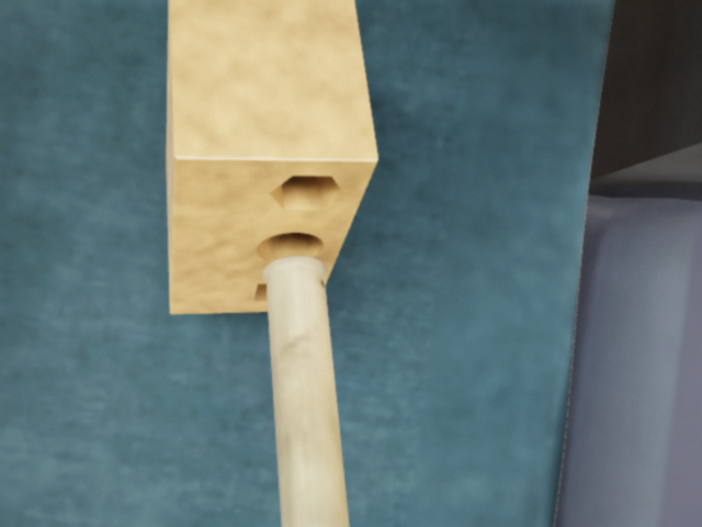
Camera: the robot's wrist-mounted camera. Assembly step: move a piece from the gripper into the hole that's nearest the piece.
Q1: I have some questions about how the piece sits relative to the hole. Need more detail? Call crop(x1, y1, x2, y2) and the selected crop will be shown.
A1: crop(60, 160, 410, 510)
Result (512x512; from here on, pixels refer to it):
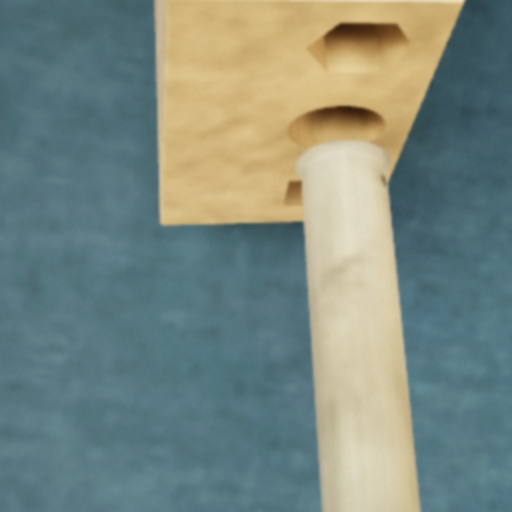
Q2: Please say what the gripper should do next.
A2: Swing the piece's tail end 6.1 degrees farther from the camera, pivoting on its leading end. Move the piece 0.6 mm left. Then push it straight in.
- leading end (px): [343, 164]
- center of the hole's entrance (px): [336, 128]
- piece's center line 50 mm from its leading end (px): [364, 438]
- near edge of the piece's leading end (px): [340, 139]
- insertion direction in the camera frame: [-0.11, -0.90, 0.42]
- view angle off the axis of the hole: 63.6 degrees
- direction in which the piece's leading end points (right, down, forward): [-0.10, -0.85, 0.52]
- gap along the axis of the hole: 7.1 mm
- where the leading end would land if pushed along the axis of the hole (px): [339, 129]
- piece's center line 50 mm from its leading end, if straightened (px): [369, 447]
